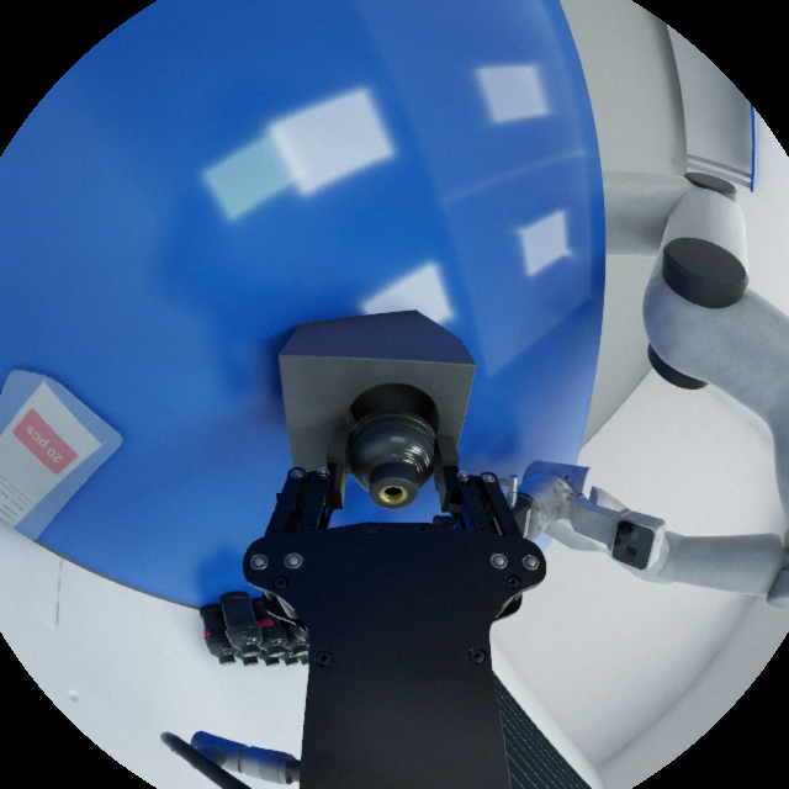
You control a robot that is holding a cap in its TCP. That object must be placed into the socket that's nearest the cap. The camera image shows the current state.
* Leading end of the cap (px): x=391, y=445
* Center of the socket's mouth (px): x=393, y=423
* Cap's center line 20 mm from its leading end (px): x=392, y=475
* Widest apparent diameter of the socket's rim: 93 px
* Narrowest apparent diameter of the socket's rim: 75 px
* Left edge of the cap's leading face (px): x=348, y=446
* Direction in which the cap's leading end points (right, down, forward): [-0.02, -0.51, 0.86]
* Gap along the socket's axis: 0.72 cm
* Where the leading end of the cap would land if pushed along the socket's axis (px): x=391, y=435
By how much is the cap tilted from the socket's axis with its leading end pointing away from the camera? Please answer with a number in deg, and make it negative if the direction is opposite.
0
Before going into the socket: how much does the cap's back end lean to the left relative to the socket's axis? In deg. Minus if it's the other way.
0
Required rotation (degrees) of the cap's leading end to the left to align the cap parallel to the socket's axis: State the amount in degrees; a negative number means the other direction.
0
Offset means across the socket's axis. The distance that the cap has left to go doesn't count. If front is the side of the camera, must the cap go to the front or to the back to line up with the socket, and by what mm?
To the front, 7.0 mm.
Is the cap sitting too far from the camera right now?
Yes
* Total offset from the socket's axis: 0.71 cm
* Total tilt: 0°
